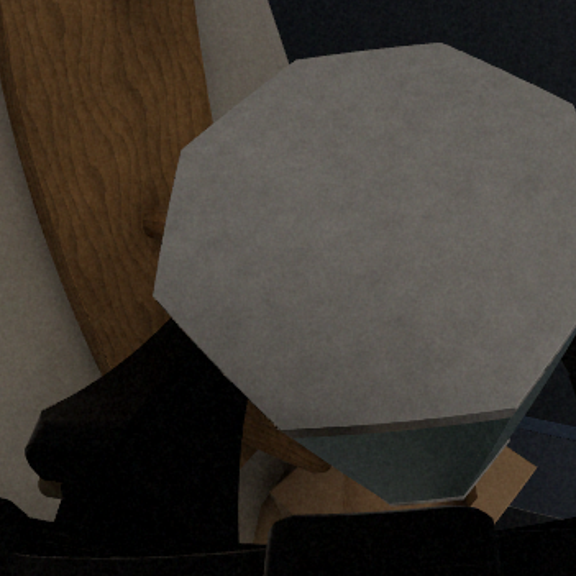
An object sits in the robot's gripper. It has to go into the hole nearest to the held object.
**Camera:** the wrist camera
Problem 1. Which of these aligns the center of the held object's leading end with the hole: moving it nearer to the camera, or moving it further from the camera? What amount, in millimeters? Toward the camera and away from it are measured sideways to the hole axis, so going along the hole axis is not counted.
Further, 0.3 mm
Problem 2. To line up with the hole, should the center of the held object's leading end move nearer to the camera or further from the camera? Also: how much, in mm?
Further, 0.3 mm
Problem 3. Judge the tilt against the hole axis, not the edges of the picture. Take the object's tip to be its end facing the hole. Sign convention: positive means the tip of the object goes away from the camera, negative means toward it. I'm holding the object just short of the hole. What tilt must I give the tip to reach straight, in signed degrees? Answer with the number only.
-15
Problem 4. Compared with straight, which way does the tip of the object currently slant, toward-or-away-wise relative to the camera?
Away from the camera
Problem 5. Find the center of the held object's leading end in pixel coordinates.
(419, 422)
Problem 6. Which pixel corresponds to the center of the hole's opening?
(408, 478)
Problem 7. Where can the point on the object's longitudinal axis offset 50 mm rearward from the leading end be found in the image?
(414, 396)
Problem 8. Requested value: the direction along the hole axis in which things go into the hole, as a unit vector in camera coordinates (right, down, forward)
[-0.04, 0.74, 0.67]
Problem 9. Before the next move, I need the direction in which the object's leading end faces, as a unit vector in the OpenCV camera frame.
[0.08, 0.56, 0.82]
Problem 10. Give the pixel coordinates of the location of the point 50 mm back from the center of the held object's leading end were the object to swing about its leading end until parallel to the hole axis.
(429, 367)
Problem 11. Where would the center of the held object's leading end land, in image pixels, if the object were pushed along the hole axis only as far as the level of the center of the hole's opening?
(409, 478)
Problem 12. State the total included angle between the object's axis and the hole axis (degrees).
15°
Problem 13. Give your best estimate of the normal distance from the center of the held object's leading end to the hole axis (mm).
0.6 mm
